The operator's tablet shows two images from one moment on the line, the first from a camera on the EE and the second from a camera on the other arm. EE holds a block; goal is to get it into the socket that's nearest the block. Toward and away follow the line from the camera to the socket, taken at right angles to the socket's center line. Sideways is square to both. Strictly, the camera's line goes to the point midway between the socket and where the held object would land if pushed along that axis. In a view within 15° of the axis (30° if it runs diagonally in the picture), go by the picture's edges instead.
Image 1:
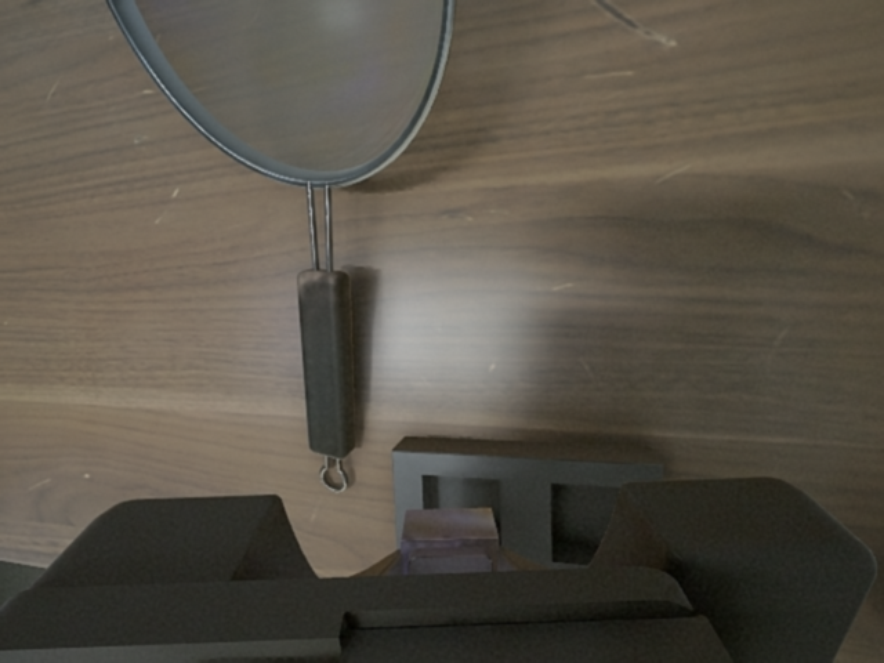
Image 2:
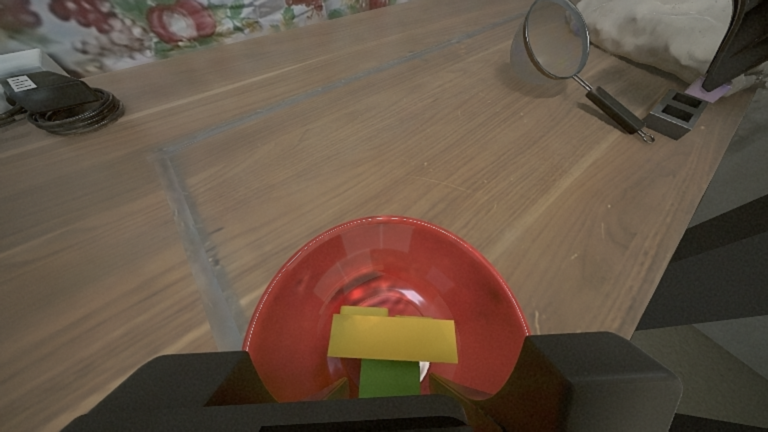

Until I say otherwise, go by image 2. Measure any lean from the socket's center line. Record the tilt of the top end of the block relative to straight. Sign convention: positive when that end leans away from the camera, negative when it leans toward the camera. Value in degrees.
14°
